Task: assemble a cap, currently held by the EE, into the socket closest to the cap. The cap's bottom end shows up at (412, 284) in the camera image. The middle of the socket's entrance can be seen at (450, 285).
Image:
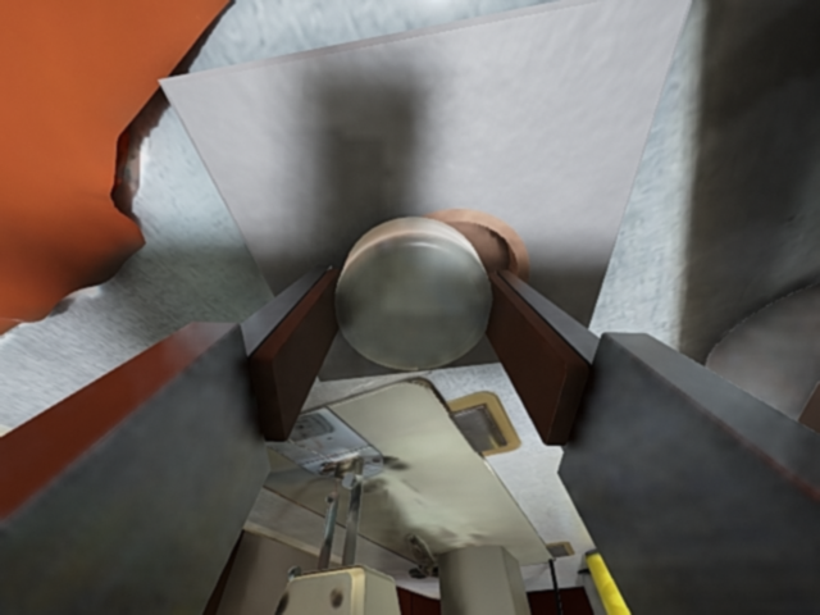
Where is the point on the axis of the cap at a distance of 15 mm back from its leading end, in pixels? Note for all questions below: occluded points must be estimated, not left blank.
(413, 312)
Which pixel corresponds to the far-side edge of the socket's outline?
(454, 333)
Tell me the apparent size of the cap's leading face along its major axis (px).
137 px
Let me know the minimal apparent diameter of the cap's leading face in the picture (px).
121 px
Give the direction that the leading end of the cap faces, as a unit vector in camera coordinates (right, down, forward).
[-0.02, -0.55, 0.83]
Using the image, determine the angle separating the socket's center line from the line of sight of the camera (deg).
35°
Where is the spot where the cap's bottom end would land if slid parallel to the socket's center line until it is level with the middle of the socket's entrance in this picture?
(412, 276)
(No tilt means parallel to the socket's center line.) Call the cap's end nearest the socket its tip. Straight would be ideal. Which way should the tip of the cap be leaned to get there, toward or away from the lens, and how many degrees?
Toward the lens, 5°
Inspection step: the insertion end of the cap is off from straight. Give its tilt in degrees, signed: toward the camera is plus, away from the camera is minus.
-5°
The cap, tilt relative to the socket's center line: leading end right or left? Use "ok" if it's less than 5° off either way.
ok
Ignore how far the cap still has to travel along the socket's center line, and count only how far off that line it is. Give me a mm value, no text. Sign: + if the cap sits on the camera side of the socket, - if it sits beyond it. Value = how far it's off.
5
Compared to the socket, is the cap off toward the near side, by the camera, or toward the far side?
Toward the near side, 5 mm.
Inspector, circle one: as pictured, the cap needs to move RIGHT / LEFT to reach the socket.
Right
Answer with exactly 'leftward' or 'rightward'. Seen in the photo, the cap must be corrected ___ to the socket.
rightward
